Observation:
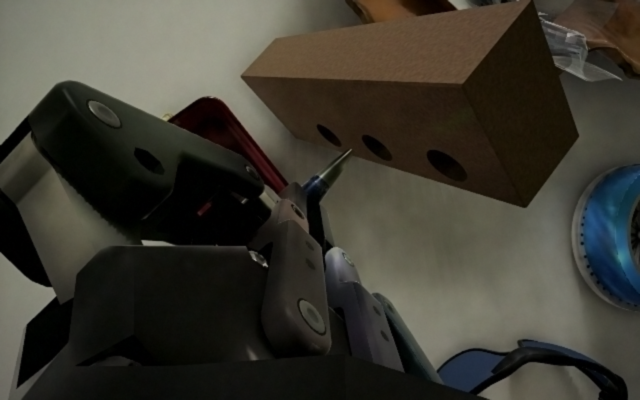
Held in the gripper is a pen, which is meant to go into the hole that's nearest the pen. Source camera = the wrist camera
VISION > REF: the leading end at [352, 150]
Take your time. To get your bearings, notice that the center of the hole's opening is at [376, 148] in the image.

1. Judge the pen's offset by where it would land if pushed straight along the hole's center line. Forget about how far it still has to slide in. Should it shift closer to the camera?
Yes
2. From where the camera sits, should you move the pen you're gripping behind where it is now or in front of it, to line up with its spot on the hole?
In front
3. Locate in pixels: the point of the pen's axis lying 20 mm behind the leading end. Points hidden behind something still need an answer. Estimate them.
[320, 183]
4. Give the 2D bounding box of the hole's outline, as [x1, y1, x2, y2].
[361, 134, 392, 161]
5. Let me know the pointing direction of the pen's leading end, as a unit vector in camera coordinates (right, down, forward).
[0.67, -0.72, 0.20]
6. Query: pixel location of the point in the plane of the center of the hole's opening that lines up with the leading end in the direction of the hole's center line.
[362, 138]
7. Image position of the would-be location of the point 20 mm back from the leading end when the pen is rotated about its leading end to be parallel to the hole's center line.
[322, 185]
